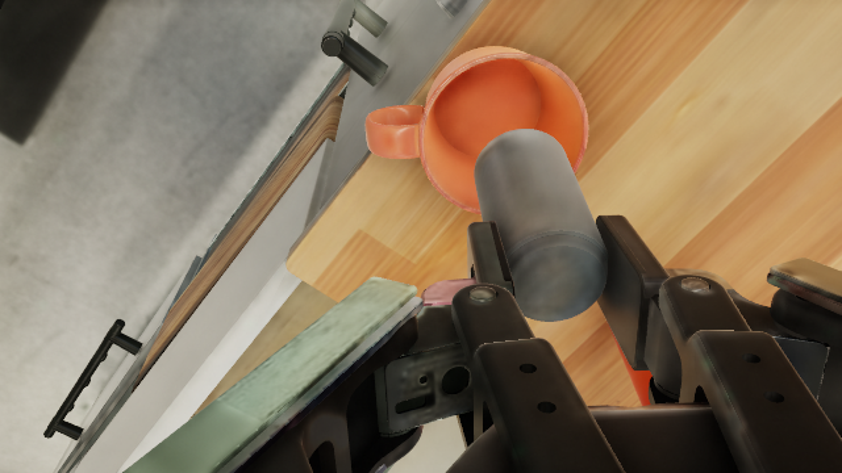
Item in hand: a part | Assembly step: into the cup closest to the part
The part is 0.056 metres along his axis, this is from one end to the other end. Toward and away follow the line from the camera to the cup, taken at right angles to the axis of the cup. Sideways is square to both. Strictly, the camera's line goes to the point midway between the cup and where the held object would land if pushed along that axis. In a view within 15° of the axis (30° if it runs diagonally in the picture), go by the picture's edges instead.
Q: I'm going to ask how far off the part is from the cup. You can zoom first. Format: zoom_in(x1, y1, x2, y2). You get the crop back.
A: zoom_in(270, 0, 670, 400)
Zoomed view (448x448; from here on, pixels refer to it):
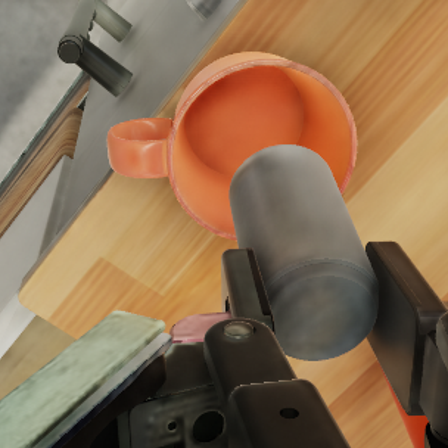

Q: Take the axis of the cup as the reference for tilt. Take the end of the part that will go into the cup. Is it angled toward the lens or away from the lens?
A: Toward the lens

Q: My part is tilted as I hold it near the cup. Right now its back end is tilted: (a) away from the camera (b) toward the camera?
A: a
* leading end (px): (280, 190)
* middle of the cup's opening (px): (262, 156)
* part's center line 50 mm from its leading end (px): (315, 305)
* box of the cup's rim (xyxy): [173, 66, 350, 237]
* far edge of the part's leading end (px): (300, 229)
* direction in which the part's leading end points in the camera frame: [-0.03, -0.57, 0.82]
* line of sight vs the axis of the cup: 21°
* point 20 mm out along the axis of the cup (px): (273, 179)
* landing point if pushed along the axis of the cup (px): (263, 155)
